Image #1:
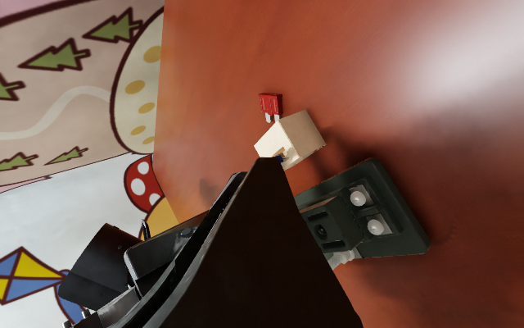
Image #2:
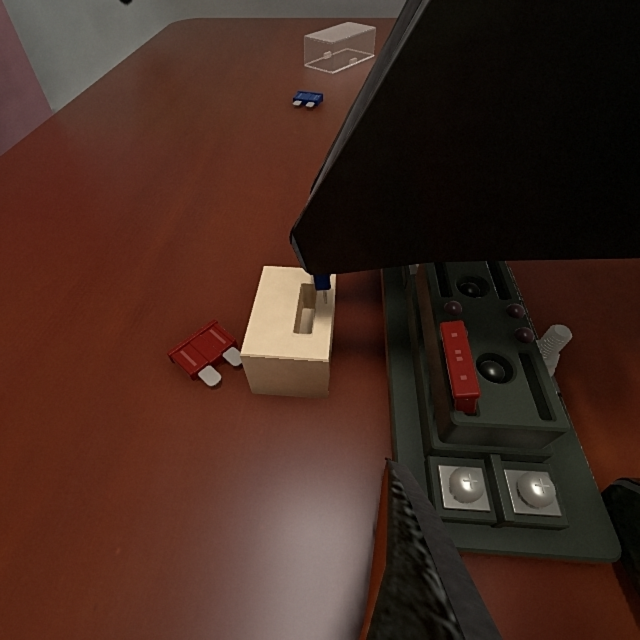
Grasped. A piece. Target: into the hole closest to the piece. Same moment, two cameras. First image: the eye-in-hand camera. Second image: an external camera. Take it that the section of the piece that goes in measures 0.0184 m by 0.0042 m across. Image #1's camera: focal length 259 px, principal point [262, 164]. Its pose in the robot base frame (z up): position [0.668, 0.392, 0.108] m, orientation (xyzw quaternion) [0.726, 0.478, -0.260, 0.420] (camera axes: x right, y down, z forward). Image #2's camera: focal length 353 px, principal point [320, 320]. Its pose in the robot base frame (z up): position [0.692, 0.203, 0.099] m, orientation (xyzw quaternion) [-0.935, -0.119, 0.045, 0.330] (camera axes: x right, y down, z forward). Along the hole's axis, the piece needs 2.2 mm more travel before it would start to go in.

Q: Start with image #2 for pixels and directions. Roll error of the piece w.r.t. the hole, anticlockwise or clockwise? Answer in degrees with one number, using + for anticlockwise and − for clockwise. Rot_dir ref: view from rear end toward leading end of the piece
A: 5
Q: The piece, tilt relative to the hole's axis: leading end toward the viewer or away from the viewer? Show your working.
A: If it were straight, the piece would be seen about 44° from end-on
It's seen about 51° from end-on
Its rear end leans 51 - 44 = 7° away from the viewer, so its leading end points toward the viewer
So: toward
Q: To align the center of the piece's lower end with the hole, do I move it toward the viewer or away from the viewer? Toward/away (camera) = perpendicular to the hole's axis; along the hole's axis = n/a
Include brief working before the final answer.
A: Image #2: leading end at [325, 289], hole at [306, 307]
Image #1: leading end at [283, 162], hole at [277, 156]
Let g be the gap along the axis, d the offset away from image #2's camera, and s the offset to the right in image #2
s ≈ 5.9 mm
In image #2 it looks 4.8 mm out along the axis: 0.66 g + 0.75 d - 0.03 s = 4.8
In image #1 it looks -1.5 mm out along the axis: 0.82 g - 0.55 d - 0.14 s = -1.5
Solving: g = 2.3 mm, d = 4.6 mm
So: toward
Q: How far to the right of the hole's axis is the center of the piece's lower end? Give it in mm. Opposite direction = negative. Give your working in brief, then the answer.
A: Leading end at [325, 289], hole at [306, 307]
Gap along the axis ≈ 2.2 mm
Pushed straight in, it lands at [325, 295]
Its miss has a component of 20.0 px to the right
Scale that way ≈ 3.38 px/mm
Offset = 20.0 / 3.38 = 5.9 mm
So: 5.9
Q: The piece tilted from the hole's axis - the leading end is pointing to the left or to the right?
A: right
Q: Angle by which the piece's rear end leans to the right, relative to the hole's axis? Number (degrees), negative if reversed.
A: -6
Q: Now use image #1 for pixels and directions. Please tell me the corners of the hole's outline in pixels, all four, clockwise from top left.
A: [268, 158], [283, 146], [287, 154], [272, 166]
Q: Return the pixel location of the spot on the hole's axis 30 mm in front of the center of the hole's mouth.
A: [234, 176]
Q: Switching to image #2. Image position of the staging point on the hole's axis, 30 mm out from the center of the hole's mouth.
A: [301, 219]
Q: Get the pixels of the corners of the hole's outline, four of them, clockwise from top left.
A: [301, 283], [317, 284], [311, 334], [292, 333]
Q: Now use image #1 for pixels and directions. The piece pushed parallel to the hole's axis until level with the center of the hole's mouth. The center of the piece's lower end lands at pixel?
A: [286, 161]
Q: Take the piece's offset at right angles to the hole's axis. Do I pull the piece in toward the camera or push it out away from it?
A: Push it out away from the camera, 5.9 mm.
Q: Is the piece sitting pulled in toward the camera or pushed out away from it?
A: Pulled in toward the camera, 5.9 mm.
